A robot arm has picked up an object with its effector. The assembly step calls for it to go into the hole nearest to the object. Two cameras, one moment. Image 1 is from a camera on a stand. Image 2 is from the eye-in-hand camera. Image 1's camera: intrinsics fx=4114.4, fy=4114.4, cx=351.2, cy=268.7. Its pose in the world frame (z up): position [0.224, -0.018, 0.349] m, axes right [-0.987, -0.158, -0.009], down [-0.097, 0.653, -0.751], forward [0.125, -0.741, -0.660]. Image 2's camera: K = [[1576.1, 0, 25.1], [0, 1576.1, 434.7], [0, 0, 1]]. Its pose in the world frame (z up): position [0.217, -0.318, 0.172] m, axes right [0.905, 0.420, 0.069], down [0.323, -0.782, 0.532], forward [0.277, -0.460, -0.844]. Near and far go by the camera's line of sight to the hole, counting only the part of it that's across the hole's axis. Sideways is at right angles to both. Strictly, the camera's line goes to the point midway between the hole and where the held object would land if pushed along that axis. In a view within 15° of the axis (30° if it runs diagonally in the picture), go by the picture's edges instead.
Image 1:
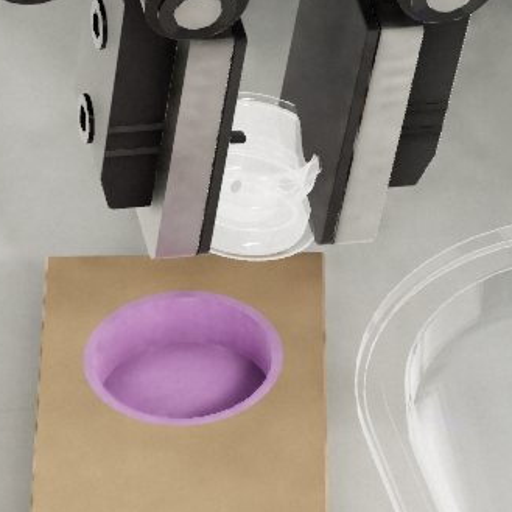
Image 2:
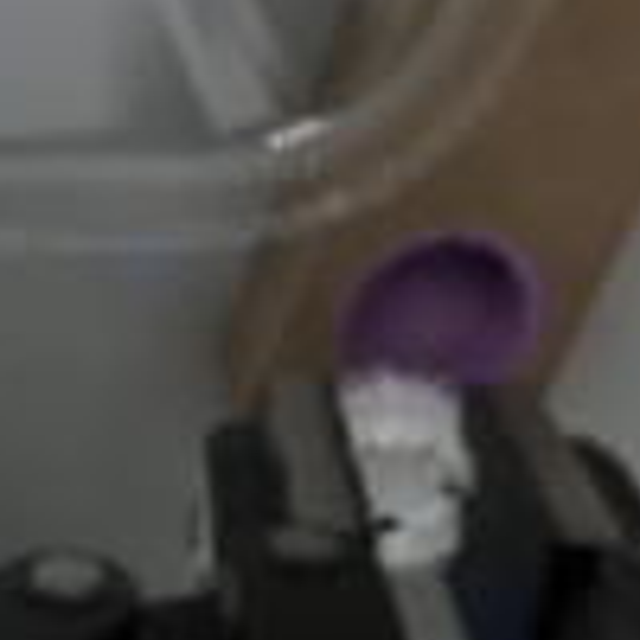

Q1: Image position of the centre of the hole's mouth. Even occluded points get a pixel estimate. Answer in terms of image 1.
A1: (183, 357)
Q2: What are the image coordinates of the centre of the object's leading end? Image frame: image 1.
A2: (238, 218)
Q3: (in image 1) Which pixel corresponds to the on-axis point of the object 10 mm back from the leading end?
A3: (252, 147)
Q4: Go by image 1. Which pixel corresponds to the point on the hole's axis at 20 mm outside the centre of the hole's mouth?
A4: (177, 229)
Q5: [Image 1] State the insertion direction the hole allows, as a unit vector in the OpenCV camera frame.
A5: [0.01, 0.75, 0.66]
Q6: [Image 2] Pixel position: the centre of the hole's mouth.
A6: (434, 325)
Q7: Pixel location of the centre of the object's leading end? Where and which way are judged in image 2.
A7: (390, 438)
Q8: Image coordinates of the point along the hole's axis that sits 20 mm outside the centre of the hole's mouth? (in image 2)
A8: (490, 417)
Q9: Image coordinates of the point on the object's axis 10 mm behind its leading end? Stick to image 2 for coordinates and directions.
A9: (394, 496)
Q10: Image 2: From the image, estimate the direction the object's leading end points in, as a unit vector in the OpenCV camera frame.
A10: [0.14, -0.58, 0.80]
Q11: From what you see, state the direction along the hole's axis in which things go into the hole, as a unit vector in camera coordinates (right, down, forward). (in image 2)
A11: [-0.07, -0.53, 0.84]
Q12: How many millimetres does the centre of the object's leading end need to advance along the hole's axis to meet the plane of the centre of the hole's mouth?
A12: 15.6 mm
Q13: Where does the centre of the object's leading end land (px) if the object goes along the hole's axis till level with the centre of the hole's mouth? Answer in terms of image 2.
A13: (354, 365)
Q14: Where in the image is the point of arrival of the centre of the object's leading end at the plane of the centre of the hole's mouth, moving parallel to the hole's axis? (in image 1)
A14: (242, 316)
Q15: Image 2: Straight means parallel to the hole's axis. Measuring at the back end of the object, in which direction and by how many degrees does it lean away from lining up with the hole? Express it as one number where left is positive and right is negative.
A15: +12°
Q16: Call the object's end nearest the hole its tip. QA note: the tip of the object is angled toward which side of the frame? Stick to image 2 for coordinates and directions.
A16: Right
